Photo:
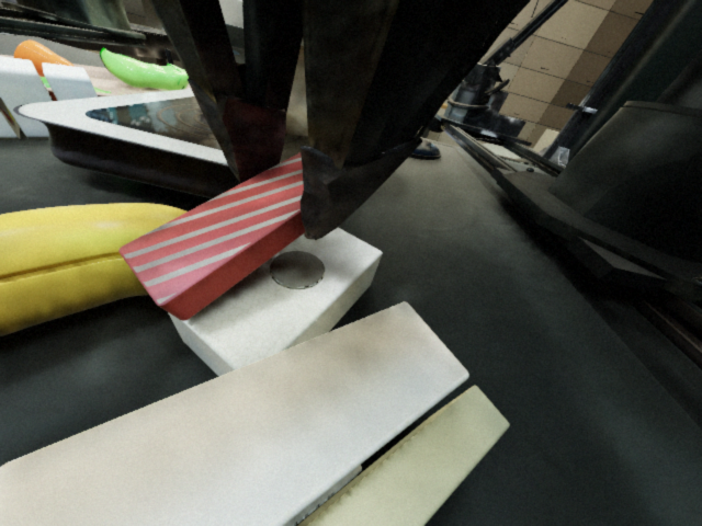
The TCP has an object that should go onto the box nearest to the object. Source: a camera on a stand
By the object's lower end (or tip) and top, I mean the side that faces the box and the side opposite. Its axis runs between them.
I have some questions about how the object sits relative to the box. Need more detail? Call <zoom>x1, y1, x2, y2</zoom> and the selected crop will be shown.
<zoom>40, 20, 420, 400</zoom>
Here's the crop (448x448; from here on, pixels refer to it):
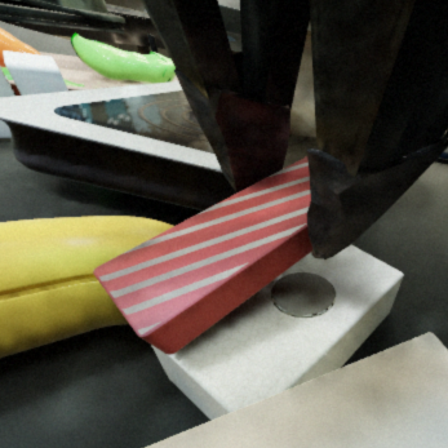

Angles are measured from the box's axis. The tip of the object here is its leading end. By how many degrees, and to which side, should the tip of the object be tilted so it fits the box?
13° to the left

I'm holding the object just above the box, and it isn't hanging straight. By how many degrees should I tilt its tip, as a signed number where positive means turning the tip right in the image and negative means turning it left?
-13°

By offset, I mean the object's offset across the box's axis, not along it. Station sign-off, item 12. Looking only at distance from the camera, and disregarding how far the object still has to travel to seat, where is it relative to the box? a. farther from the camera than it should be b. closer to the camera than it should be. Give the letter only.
a
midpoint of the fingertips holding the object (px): x=287, y=228
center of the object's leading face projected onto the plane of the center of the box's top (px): x=278, y=269
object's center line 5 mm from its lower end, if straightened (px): x=277, y=219

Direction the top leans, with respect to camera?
Toward the camera.
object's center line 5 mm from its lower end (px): x=272, y=221
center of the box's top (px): x=304, y=292
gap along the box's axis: 1.25 cm
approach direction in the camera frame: [-0.20, 0.74, 0.64]
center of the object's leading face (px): x=277, y=235
